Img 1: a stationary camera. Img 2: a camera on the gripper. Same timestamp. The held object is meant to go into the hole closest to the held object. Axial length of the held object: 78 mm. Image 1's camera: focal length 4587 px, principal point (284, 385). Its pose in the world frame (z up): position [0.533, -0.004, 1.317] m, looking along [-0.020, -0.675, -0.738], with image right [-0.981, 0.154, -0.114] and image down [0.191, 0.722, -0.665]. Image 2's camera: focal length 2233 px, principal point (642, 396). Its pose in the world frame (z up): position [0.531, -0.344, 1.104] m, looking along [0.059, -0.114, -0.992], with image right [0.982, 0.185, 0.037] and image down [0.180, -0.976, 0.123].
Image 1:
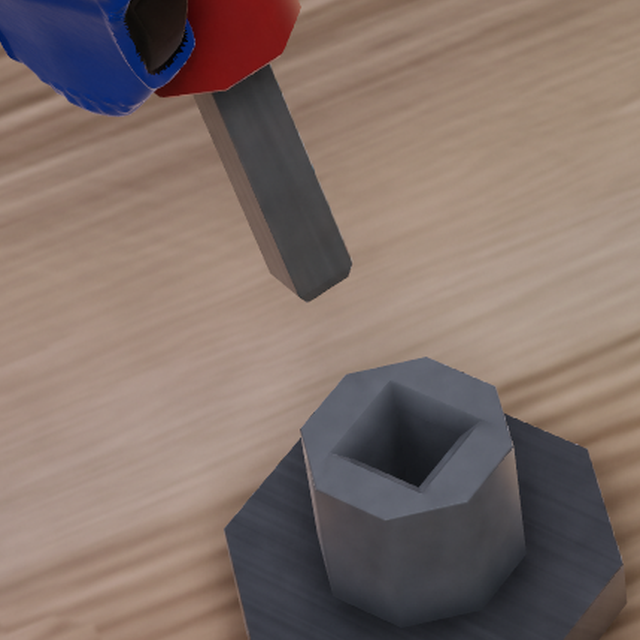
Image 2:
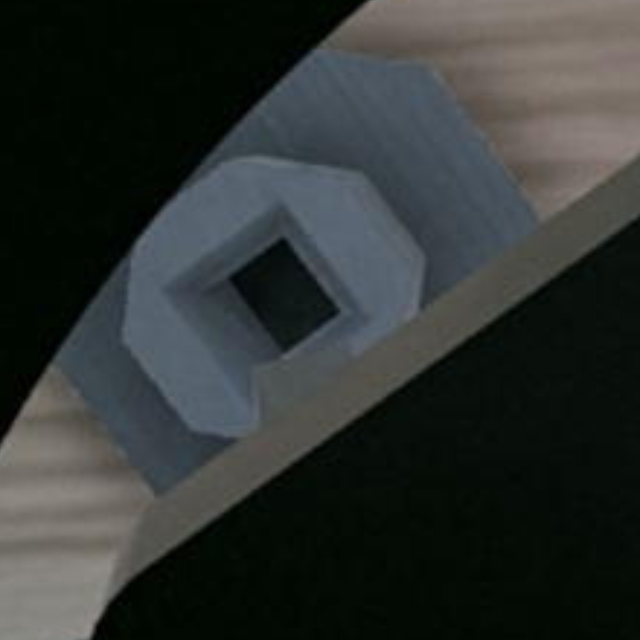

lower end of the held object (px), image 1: (317, 280)
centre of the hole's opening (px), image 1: (405, 436)
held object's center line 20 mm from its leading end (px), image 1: (259, 145)
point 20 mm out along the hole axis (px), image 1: (389, 321)
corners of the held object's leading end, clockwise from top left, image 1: (277, 285), (327, 252), (357, 276), (306, 309)
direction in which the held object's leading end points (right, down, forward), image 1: [0.33, 0.75, 0.58]
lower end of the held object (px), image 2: (312, 390)
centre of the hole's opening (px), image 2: (266, 305)
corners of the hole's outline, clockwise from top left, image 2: (168, 290), (280, 208), (364, 320), (253, 400)
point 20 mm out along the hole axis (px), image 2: (233, 326)
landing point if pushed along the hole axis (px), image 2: (344, 355)
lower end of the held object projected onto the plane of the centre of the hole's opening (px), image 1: (340, 428)

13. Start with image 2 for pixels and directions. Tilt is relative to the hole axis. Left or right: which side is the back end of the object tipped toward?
Right

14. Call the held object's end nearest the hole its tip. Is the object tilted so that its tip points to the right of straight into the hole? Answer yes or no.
no

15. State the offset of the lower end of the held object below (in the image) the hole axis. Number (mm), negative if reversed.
4.4

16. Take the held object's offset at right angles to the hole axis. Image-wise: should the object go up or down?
Up

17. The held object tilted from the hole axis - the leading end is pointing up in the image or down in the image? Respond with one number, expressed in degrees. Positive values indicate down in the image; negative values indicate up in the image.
-13

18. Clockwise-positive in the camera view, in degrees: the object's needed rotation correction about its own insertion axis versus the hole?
-23°

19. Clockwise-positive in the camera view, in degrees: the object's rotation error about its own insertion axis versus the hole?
23°
